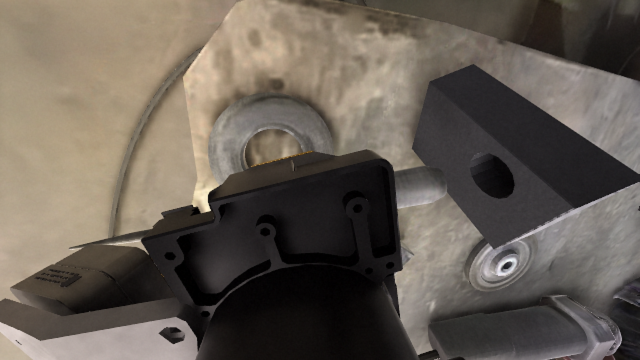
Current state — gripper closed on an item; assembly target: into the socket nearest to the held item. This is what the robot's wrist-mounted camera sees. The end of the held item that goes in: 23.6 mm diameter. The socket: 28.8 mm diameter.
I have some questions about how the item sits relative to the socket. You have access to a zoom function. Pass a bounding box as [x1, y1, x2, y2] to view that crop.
[360, 70, 540, 250]
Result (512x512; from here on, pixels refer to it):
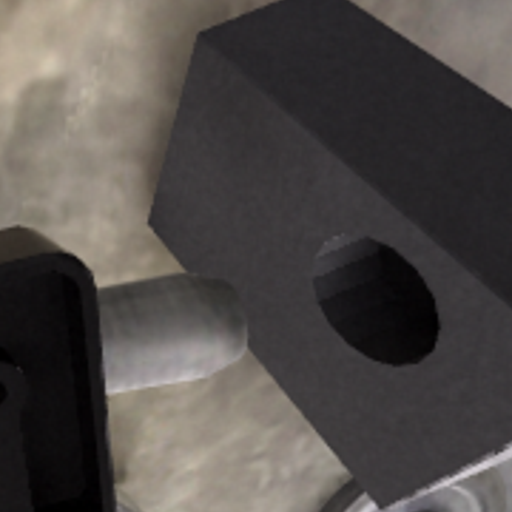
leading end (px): (227, 318)
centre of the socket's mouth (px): (369, 300)
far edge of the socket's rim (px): (324, 316)
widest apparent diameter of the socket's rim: 153 px
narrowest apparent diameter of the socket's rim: 101 px
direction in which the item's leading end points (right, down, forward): [0.98, -0.19, -0.11]
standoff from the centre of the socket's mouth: 24 mm
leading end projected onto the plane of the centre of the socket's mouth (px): (327, 276)
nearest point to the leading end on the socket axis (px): (262, 344)

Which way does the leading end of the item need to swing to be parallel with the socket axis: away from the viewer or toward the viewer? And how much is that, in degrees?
away, 5°

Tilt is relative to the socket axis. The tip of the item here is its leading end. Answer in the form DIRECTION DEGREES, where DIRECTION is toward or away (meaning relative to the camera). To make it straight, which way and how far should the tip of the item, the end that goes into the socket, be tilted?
away 5

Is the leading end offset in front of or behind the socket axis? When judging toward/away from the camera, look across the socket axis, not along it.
behind

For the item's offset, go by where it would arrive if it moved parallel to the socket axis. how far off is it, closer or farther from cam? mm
farther, 7 mm

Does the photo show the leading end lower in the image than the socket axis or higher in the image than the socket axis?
higher

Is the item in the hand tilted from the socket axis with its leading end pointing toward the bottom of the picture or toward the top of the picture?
down

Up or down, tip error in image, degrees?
Down 13°
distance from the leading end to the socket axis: 11 mm
